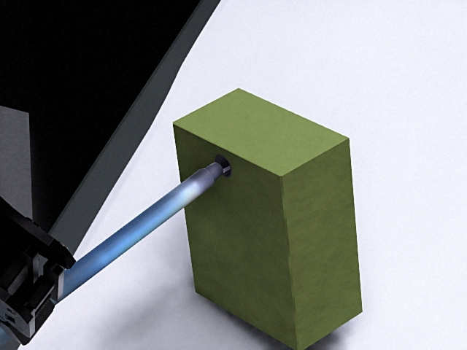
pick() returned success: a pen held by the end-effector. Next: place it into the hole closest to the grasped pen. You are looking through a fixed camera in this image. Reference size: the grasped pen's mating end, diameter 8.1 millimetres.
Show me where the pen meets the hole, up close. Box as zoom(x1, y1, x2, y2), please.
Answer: zoom(150, 140, 250, 240)
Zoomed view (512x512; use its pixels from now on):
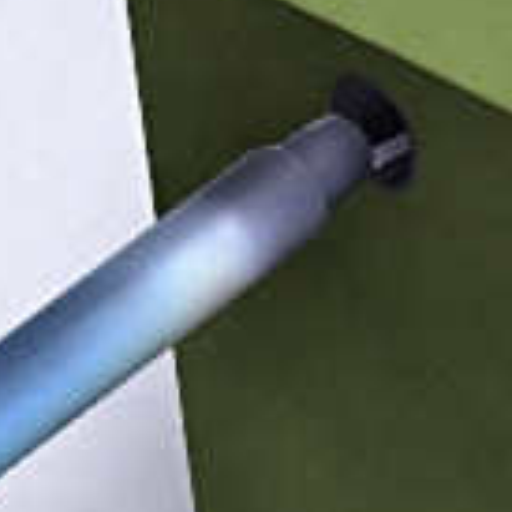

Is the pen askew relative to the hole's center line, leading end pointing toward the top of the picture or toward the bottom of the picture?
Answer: up

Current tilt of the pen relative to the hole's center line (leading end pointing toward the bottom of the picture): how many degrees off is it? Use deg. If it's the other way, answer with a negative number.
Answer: -6.8

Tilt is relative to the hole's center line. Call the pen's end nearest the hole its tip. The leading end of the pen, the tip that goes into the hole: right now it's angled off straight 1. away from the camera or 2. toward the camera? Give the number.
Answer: 1

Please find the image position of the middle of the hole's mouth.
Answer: [373, 133]

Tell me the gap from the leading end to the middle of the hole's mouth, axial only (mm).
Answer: 2.3 mm

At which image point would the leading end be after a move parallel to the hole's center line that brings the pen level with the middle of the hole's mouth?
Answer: [369, 133]

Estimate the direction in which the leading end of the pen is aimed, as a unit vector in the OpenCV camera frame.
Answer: [0.66, -0.51, 0.55]

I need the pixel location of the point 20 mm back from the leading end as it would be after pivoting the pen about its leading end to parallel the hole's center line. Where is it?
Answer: [145, 256]

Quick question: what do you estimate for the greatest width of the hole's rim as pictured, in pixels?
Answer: 115 px

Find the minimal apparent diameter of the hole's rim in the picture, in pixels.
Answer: 61 px

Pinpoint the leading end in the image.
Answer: [346, 146]

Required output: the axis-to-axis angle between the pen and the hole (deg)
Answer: 7.1 degrees

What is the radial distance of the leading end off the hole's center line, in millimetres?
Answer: 0.6 mm
